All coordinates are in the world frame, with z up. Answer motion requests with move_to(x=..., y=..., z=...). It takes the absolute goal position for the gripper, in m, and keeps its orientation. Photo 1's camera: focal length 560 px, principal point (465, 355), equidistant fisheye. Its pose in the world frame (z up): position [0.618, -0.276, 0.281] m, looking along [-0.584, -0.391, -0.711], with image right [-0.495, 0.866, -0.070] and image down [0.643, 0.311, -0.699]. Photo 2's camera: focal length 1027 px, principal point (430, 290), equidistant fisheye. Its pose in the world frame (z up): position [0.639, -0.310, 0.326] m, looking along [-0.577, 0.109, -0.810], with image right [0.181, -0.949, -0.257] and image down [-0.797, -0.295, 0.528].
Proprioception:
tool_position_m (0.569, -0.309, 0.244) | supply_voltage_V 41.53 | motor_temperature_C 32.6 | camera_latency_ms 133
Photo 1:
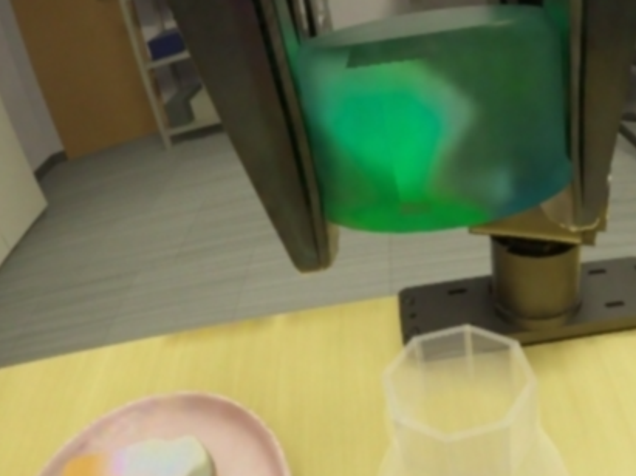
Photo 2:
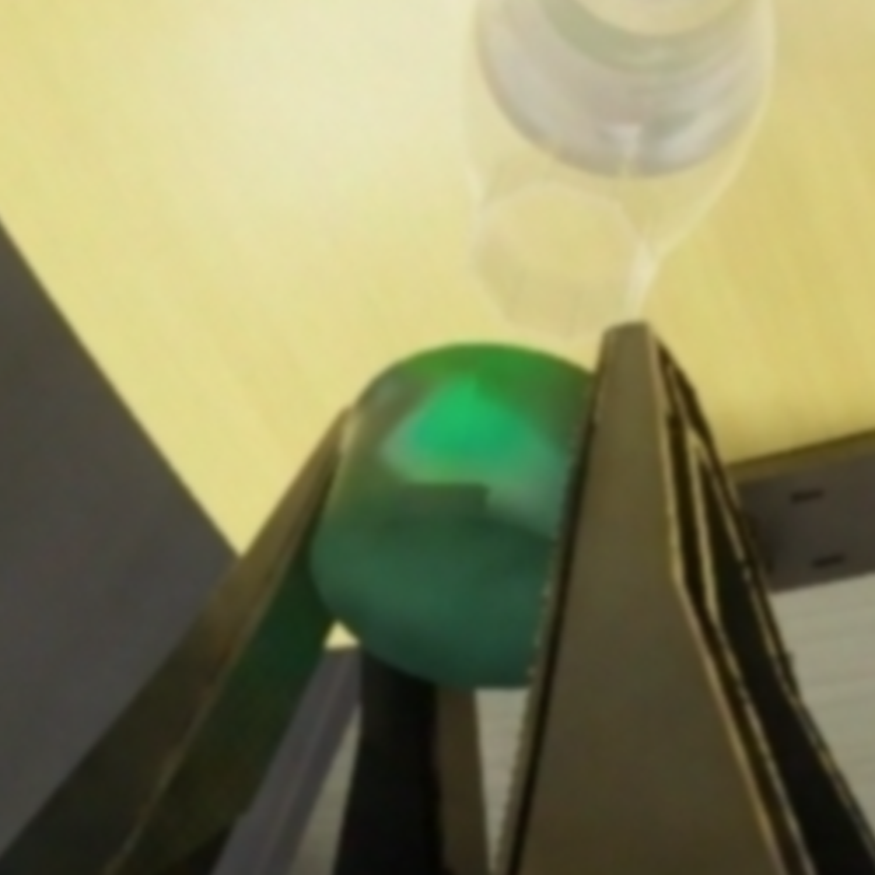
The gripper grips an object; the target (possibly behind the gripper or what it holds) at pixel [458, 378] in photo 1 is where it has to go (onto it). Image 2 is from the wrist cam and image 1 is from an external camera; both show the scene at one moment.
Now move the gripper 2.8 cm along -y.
move_to(x=0.569, y=-0.337, z=0.244)
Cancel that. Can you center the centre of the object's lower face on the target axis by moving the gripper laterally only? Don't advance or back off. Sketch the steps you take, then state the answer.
Now at (0.569, -0.309, 0.244)
Move by (0.002, 0.000, 0.000)
x: 0.569 + 0.002 = 0.571
y: -0.309 + 0.000 = -0.309
z: 0.244 + 0.000 = 0.244
Answer: move_to(x=0.571, y=-0.309, z=0.244)
